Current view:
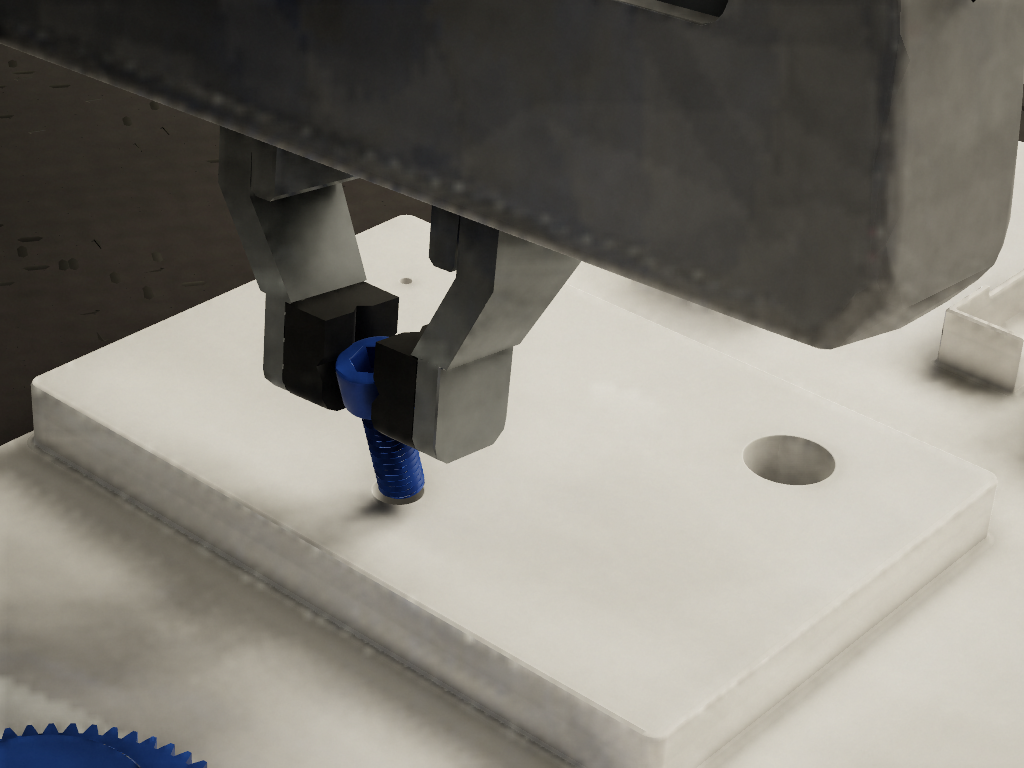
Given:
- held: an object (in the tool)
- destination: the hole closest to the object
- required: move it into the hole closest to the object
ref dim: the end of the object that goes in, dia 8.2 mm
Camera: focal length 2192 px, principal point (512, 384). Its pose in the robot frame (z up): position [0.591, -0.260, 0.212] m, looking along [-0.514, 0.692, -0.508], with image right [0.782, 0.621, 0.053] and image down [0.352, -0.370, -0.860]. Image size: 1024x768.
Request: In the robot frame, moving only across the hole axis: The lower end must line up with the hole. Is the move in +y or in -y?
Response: +y
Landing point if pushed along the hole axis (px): (401, 502)
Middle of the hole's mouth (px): (397, 489)
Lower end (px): (402, 484)
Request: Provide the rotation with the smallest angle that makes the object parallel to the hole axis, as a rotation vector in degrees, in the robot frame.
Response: [-14, 3, 0]
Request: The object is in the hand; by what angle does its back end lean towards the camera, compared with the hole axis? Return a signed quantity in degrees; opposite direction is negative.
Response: 8.7
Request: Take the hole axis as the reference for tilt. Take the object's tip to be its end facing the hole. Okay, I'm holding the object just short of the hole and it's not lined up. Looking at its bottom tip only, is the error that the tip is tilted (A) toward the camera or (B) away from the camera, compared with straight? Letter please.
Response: B
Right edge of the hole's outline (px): (423, 490)
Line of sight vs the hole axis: 56.6°
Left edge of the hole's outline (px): (372, 489)
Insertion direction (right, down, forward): [-0.05, 0.86, 0.51]
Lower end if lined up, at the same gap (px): (398, 472)
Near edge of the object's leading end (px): (402, 500)
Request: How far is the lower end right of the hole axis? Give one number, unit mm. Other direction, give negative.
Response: 0.7
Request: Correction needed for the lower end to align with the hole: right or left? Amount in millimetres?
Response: 0.7 mm left
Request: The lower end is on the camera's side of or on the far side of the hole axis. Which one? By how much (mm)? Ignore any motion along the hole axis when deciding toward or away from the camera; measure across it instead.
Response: 3.9 mm to the camera's side
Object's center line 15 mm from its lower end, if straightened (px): (404, 411)
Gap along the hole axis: 3.7 mm
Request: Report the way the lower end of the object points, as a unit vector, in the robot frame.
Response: [0.06, 0.24, -0.97]
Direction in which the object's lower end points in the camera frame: [0.14, 0.76, 0.63]
